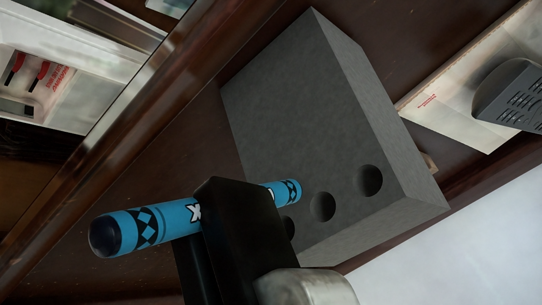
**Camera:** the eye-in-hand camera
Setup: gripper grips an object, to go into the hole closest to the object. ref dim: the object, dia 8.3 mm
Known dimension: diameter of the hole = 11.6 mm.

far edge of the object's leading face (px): (285, 188)
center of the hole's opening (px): (322, 206)
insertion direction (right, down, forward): [0.64, 0.19, 0.74]

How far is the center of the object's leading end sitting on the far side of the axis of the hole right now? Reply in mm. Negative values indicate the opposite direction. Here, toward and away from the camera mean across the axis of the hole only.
0.6
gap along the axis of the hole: 17.8 mm

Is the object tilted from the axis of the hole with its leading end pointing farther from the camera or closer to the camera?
farther

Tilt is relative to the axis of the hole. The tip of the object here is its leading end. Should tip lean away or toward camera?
toward
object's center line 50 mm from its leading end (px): (196, 213)
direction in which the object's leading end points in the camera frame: [0.52, -0.04, 0.86]
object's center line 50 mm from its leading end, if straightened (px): (176, 164)
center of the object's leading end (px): (294, 189)
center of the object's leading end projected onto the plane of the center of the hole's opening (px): (323, 195)
